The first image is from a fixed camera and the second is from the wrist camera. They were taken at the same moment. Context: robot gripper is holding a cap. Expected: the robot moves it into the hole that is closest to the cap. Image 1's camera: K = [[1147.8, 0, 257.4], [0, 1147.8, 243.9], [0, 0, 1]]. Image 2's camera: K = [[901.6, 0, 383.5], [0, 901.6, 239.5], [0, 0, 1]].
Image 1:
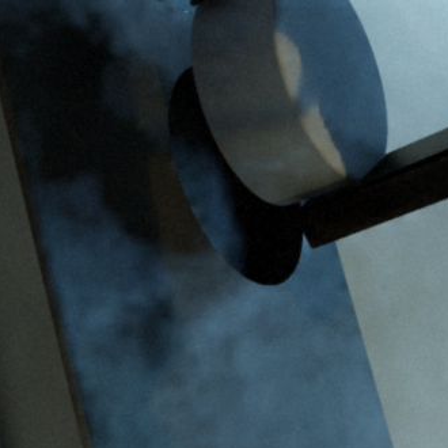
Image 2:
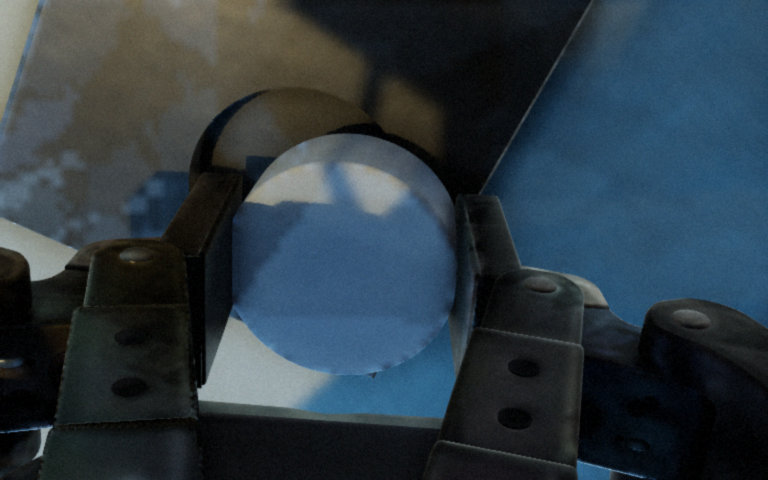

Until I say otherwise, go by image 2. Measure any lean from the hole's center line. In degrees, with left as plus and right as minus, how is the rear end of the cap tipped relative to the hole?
+4°
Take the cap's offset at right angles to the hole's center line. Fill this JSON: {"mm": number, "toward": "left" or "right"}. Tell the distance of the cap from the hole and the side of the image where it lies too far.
{"mm": 11.6, "toward": "right"}
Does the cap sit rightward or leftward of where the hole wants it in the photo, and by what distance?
Rightward, 11.6 mm
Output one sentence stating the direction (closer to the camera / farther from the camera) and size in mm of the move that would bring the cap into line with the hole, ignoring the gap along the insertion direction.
Move it 3.0 mm closer to the camera.
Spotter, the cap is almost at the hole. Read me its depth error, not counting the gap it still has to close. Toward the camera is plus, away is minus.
-3.0 mm
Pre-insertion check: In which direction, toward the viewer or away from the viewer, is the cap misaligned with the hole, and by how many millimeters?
Away from the viewer, 3.0 mm
